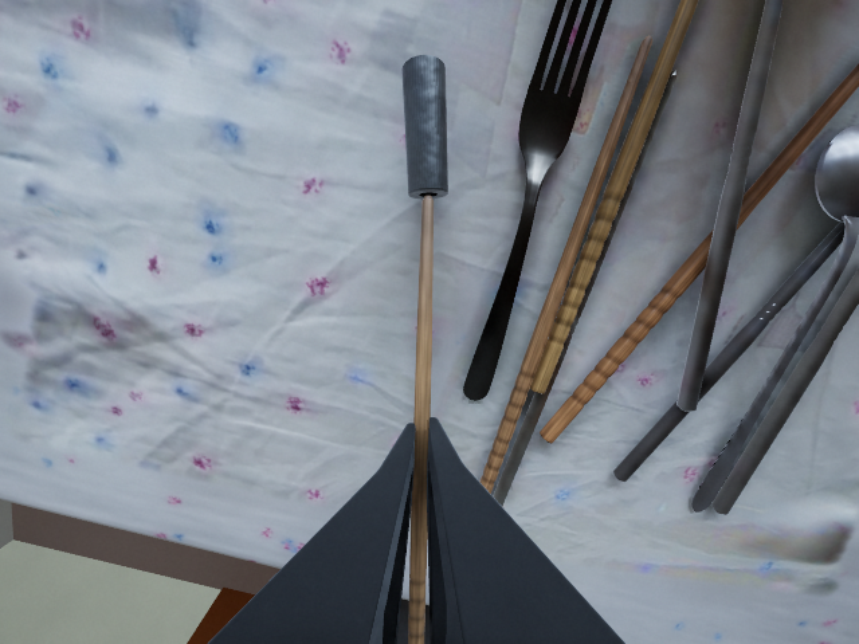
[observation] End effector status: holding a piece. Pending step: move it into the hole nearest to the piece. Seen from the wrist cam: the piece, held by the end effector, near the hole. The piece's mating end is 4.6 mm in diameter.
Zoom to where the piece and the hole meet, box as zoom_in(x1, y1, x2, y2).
zoom_in(360, 160, 500, 300)
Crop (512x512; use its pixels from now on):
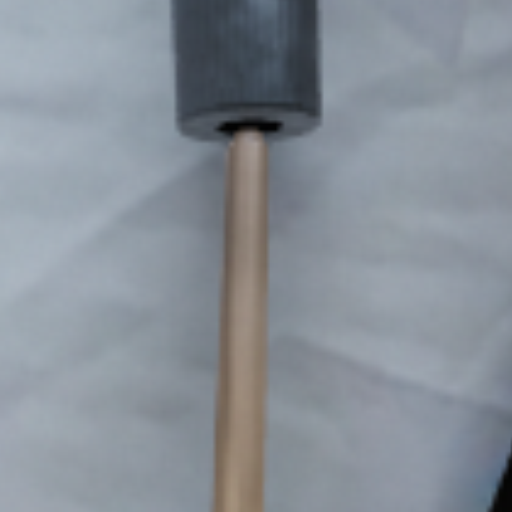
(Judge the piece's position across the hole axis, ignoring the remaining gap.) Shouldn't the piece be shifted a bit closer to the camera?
No
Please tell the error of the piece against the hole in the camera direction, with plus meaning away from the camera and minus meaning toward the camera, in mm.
-4 mm
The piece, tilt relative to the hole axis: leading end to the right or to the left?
Right
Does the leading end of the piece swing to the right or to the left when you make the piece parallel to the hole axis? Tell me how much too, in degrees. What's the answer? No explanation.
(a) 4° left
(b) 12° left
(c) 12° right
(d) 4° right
a
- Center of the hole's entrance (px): [249, 127]
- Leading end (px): [248, 134]
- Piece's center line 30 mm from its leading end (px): [239, 466]
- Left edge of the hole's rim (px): [215, 128]
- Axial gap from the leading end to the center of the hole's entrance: 1 mm
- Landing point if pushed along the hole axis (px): [247, 116]
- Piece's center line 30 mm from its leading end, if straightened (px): [260, 465]
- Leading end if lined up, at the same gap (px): [249, 143]
